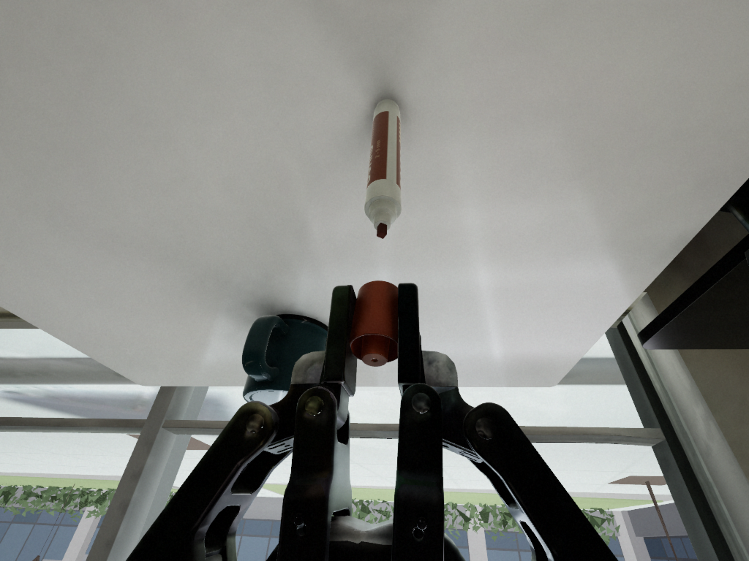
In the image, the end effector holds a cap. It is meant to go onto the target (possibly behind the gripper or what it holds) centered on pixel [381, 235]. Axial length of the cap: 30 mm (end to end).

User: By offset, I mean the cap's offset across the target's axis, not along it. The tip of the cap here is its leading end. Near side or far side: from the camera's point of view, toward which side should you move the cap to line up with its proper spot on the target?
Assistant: Near side
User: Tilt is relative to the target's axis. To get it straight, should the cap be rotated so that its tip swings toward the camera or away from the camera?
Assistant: Toward the camera
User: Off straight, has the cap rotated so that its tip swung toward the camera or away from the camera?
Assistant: Away from the camera
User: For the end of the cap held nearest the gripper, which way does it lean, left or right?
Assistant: left
